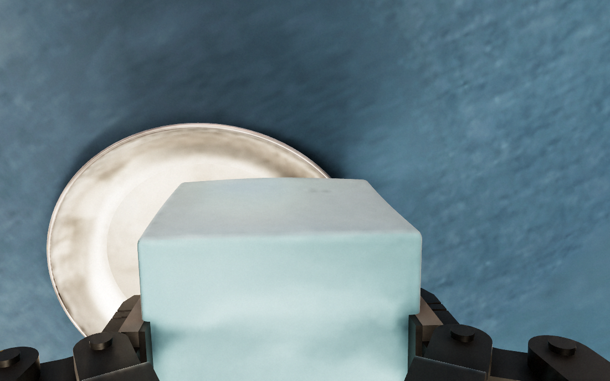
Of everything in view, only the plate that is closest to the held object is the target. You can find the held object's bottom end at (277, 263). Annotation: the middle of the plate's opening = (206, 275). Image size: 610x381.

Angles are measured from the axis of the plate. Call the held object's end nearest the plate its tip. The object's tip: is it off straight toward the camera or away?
Away, by 15°.
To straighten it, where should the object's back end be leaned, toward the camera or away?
It should be leaned away from the camera.
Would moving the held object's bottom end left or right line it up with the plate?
left
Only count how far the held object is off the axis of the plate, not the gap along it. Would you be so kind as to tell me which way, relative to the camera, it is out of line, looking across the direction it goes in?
Toward the camera
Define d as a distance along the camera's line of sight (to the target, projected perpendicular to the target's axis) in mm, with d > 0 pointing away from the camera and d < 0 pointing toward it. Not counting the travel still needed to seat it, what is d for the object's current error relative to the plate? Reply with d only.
-18
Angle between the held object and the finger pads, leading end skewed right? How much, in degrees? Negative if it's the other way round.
-1
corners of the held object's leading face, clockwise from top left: (180, 179), (370, 174), (368, 343), (189, 347)
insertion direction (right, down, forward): [0.02, -0.40, 0.92]
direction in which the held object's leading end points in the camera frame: [0.00, -0.15, 0.99]
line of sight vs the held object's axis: 21°
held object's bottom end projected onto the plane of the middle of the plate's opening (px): (276, 246)
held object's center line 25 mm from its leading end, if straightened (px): (277, 306)
